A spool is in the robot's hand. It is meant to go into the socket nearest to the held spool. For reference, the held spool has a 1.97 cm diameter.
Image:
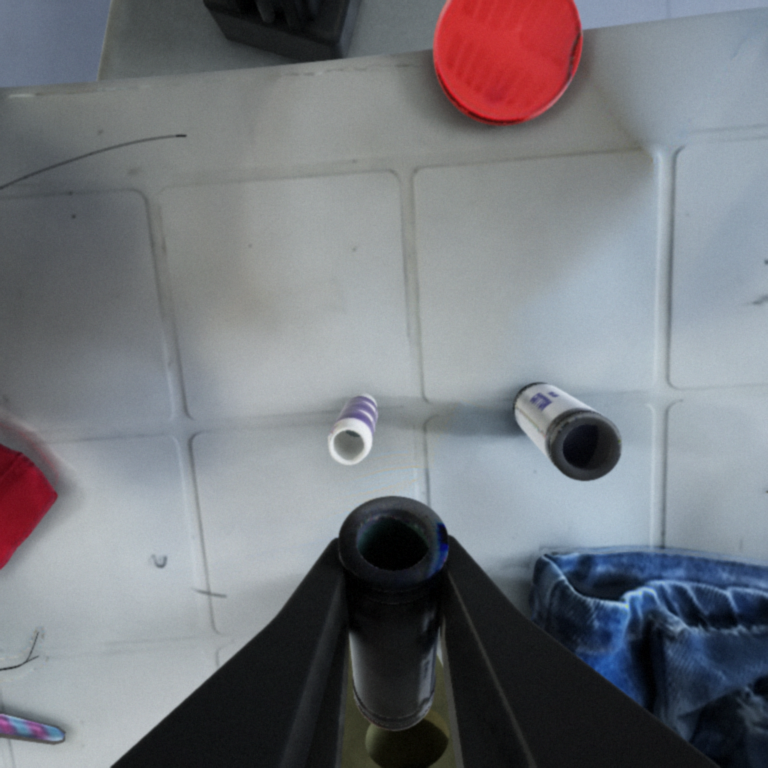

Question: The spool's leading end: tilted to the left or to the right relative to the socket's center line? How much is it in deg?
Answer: Left, 3°

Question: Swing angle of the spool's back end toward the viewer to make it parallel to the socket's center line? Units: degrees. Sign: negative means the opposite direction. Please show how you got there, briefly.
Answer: If it were straight, the spool would be seen about 51° from end-on
It's seen about 24° from end-on
Its back end leans 51 - 24 = 27° toward the viewer, so its leading end points away from the viewer
Answer: -27

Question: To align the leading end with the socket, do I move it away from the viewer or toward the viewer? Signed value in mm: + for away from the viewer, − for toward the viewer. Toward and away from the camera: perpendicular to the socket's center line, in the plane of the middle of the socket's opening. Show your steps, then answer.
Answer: Leading end at (394, 685), socket at (407, 735)
Gap along the axis ≈ 13.7 mm
Pushed straight in, it lands at (400, 734)
Its miss has a component of 2.0 px away from the viewer
Scale that way ≈ 3.3 px/mm
Offset = 2.0 / 3.3 = 0.6 mm
Answer: -0.6

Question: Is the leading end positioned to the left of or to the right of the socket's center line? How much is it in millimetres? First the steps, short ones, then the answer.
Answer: Leading end at (394, 685), socket at (407, 735)
Gap along the axis ≈ 13.7 mm
Pushed straight in, it lands at (400, 734)
Its miss has a component of 6.9 px to the left
Scale that way ≈ 4.06 px/mm
Offset = 6.9 / 4.06 = 1.7 mm
Answer: Left, 1.7 mm

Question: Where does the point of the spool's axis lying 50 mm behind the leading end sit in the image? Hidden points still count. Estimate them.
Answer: (393, 561)

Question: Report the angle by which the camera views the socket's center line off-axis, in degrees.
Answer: 47°

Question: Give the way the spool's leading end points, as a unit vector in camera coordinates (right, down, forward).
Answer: [0.01, 0.80, 0.60]

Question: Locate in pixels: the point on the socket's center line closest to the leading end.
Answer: (401, 686)

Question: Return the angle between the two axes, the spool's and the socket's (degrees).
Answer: 28°
